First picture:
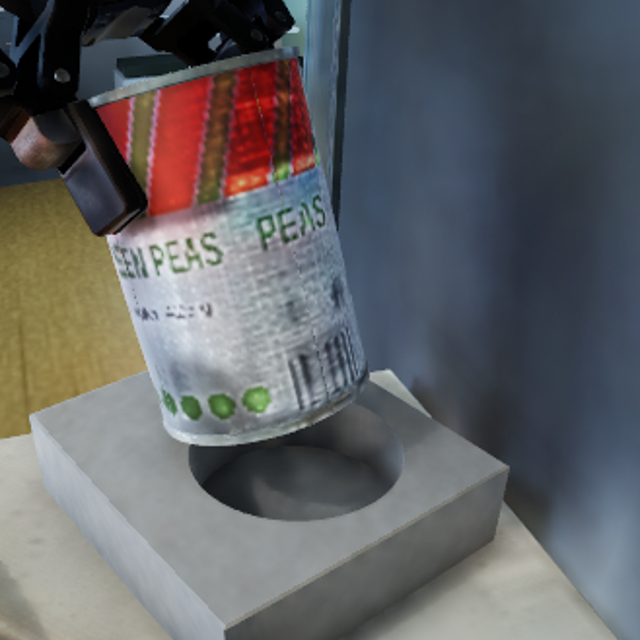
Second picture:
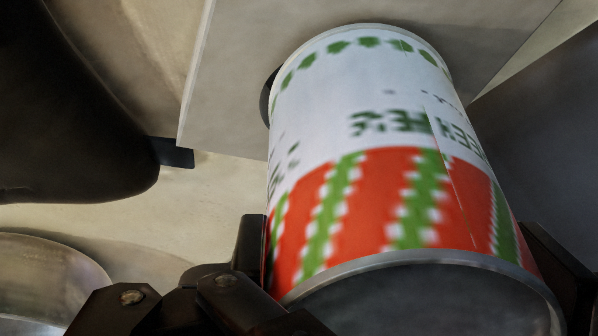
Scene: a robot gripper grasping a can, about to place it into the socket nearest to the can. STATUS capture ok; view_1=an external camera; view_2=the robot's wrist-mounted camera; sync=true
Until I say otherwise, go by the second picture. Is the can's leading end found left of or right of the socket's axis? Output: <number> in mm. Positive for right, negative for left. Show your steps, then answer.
Leading end at [360, 109], socket at [344, 106]
Gap along the axis ≈ 15.5 mm
Pushed straight in, it lands at [357, 81]
Its miss has a component of 15.6 px right
Scale that way ≈ 2.31 px/mm
Offset = 15.6 / 2.31 = 6.8 mm
=> 6.8
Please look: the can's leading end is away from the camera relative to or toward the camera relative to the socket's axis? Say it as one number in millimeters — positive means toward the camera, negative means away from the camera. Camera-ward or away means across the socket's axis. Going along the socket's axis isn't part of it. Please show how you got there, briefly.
The second picture: leading end at [360, 109], socket at [344, 106]
The first picture: leading end at [265, 393], socket at [296, 450]
Let g be the gap along the axis, d the offset away from the second picture's camera, and s the offset to the right in the second picture
s ≈ 6.7 mm
In the second picture it looks 1.9 mm out along the axis: 0.76 g + 0.65 d - 0.01 s = 1.9
In the first picture it looks 19.8 mm out along the axis: 0.81 g - 0.24 d + 0.54 s = 19.8
Solving: g = 15.5 mm, d = -15.1 mm
=> 15.1
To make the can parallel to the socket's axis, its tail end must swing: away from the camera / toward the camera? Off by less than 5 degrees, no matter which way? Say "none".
away
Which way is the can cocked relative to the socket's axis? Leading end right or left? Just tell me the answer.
left
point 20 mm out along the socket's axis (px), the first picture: [297, 402]
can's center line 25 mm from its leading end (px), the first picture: [248, 328]
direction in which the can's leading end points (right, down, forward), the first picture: [0.20, 0.85, 0.48]
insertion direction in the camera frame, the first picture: [-0.05, 0.79, 0.61]
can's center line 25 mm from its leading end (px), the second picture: [367, 145]
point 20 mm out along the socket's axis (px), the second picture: [347, 141]
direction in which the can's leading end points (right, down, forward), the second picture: [-0.01, -0.63, 0.78]
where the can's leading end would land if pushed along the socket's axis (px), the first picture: [266, 429]
